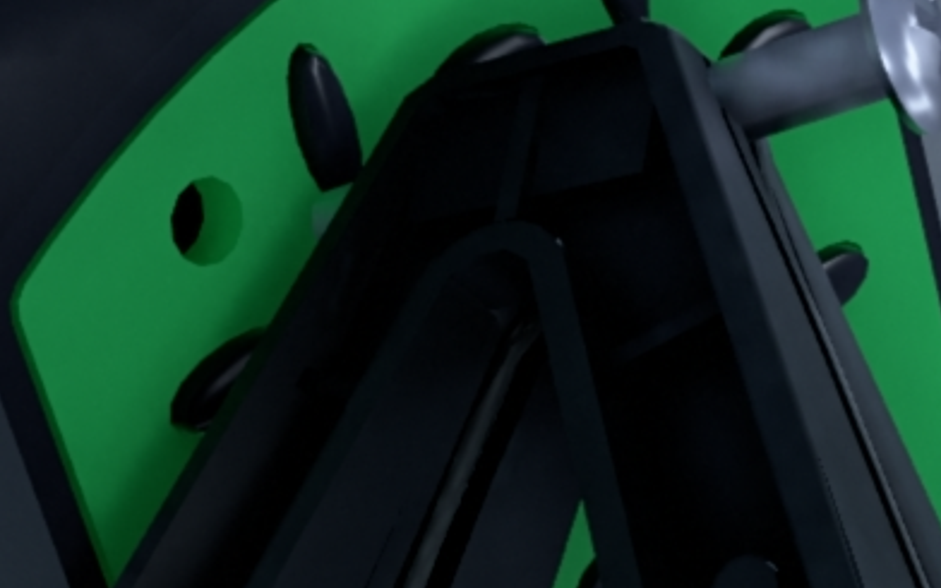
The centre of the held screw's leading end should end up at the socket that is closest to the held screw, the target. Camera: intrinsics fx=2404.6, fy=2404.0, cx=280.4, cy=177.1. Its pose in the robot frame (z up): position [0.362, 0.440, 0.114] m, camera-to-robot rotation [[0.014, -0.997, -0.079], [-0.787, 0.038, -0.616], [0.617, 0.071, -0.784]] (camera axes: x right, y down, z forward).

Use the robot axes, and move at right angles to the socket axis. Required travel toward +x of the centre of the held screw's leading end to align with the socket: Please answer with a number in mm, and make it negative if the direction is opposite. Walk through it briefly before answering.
Move toward the bottom of the picture ≈ 0.4 mm, along [-0.99, 0.16, 0.00]
Move further from the camera ≈ -5.7 mm, along [-0.16, -0.99, 0.00]
x: 0.4 × -0.99 + -5.7 × -0.16 = 0.5 mm
So: 0.5
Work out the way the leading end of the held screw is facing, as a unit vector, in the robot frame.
[-0.33, 0.33, -0.89]
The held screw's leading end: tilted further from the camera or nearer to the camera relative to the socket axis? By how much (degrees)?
17 degrees nearer
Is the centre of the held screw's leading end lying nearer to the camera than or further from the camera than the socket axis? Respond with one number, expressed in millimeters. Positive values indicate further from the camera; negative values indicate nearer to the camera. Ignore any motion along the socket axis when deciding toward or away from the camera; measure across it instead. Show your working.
Leading end at (334, 231), socket at (207, 222)
Gap along the axis ≈ 2.6 mm
Pushed straight in, it lands at (300, 226)
Its miss has a component of 93.0 px further from the camera
Scale that way ≈ 16.2 px/mm
Offset = 93.0 / 16.2 = 5.7 mm
So: 5.7
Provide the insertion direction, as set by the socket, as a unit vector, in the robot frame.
[0.00, 0.00, -1.00]
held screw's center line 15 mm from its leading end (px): (605, 143)
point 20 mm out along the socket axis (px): (493, 263)
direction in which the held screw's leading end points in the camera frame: [-0.81, 0.28, 0.52]
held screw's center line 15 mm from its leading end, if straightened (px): (552, 261)
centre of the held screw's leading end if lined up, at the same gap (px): (240, 226)
